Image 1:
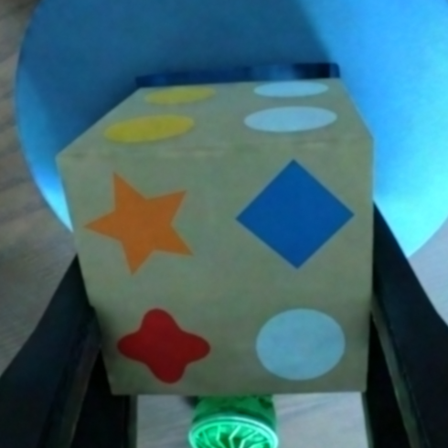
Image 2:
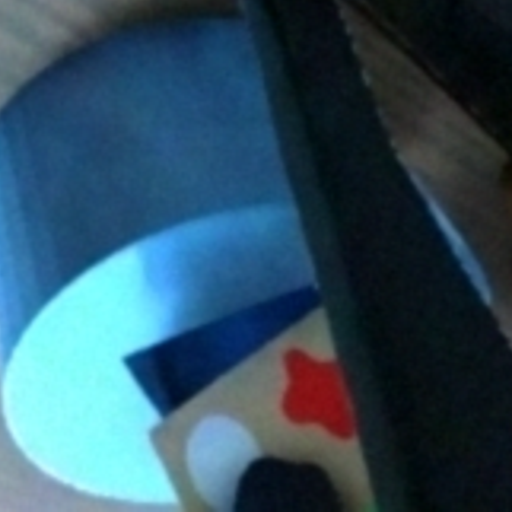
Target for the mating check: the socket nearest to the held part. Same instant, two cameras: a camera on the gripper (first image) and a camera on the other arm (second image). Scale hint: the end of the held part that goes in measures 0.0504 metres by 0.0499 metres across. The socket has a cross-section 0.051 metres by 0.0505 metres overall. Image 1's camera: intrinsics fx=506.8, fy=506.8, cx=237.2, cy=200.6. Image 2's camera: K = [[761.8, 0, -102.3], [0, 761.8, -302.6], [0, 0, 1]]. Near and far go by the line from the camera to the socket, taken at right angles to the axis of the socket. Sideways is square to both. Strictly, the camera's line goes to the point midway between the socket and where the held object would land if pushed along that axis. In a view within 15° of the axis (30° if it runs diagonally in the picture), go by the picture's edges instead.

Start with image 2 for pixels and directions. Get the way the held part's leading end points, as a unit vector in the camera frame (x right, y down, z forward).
[-0.27, -0.27, 0.92]

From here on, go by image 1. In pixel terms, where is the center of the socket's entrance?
(243, 157)

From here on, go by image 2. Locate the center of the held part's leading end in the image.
(259, 412)

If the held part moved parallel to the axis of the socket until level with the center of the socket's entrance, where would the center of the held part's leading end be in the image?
(244, 374)

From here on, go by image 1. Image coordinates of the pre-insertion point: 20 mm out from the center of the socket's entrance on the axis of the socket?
(239, 202)

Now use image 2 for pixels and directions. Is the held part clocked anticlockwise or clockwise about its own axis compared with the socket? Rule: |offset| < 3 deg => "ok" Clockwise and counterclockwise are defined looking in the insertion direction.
ok

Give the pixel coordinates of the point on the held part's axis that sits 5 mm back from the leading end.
(274, 436)

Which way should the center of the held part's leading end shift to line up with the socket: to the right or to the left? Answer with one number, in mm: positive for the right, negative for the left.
1

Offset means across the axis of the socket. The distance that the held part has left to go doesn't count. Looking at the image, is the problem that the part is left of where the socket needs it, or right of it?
It's left of it.

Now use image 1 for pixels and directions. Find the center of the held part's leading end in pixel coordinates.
(243, 176)

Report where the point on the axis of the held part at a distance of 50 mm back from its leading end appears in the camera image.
(226, 286)

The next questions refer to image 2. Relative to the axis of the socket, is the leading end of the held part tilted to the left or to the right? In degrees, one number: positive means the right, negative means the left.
-12.9

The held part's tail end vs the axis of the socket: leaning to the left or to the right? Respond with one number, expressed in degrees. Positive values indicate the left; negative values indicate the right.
-12.9

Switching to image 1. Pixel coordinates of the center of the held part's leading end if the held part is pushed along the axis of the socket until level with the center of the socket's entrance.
(244, 160)

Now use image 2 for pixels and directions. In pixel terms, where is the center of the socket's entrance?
(247, 372)
